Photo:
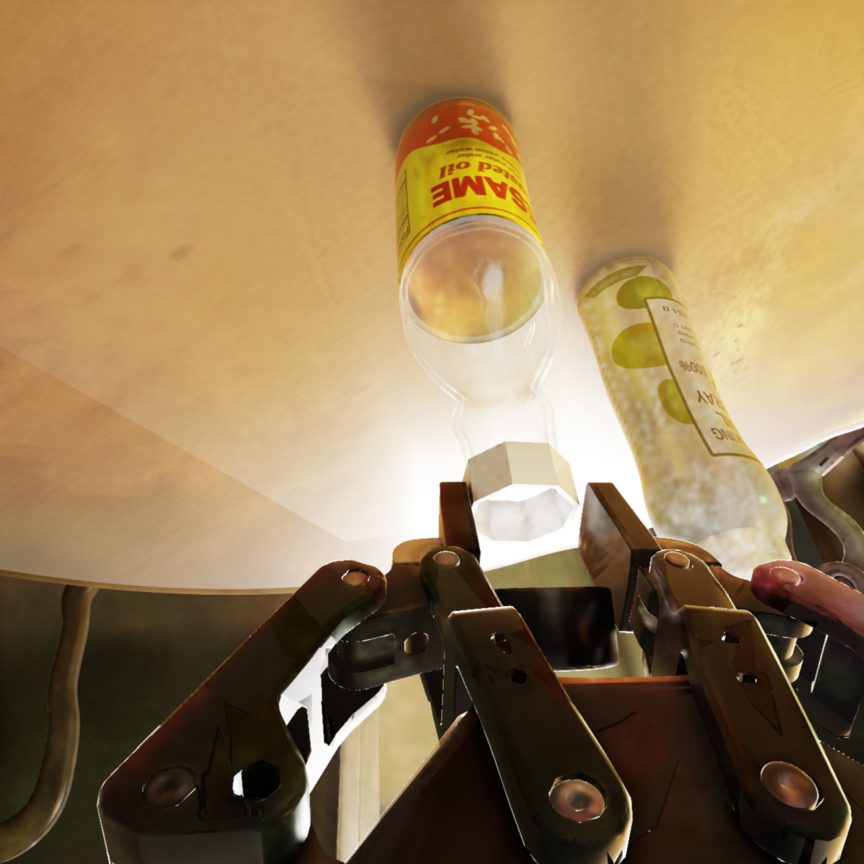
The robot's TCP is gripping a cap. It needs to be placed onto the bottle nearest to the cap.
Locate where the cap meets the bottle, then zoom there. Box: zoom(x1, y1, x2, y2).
zoom(460, 450, 730, 720)
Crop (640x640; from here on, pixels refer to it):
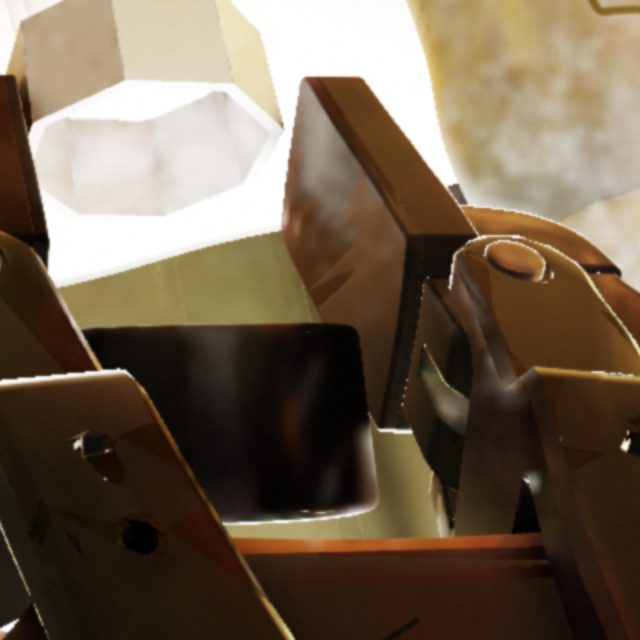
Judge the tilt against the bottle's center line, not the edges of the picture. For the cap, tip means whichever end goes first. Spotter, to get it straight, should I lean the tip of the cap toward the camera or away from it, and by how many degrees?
Away from the camera, 24°
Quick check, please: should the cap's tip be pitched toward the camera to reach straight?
No
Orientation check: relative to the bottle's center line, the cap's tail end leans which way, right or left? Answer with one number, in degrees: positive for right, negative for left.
-6
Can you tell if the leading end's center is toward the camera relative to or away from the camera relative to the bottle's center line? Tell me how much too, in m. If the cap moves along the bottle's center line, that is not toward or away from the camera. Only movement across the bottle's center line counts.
0.0000 m
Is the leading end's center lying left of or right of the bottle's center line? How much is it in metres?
0.0002 m right
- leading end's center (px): [180, 328]
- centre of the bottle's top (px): [148, 155]
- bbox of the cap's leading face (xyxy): [8, 320, 357, 335]
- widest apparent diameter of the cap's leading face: 349 px
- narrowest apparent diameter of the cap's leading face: 12 px
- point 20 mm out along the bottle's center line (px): [177, 321]
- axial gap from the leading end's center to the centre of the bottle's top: 0.0208 m
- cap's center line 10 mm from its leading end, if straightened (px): [197, 423]
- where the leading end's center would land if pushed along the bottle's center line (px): [149, 155]
